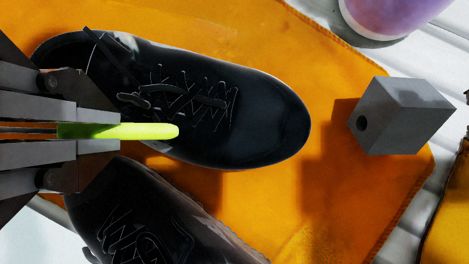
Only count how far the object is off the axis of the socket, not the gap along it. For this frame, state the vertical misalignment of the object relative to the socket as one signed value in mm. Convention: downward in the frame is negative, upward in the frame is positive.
-7.5 mm

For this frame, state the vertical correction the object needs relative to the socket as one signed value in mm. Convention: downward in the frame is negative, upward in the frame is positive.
+7.5 mm

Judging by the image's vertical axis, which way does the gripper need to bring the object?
Up

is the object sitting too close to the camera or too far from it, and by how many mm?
too close to the camera, 3.3 mm

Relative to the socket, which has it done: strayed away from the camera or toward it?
toward

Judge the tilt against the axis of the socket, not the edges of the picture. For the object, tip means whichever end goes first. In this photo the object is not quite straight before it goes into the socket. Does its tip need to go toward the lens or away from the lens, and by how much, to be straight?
Toward the lens, 17.3°

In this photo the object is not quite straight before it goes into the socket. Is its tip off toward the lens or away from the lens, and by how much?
Away from the lens, 17.3°

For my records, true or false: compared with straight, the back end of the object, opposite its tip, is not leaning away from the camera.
True
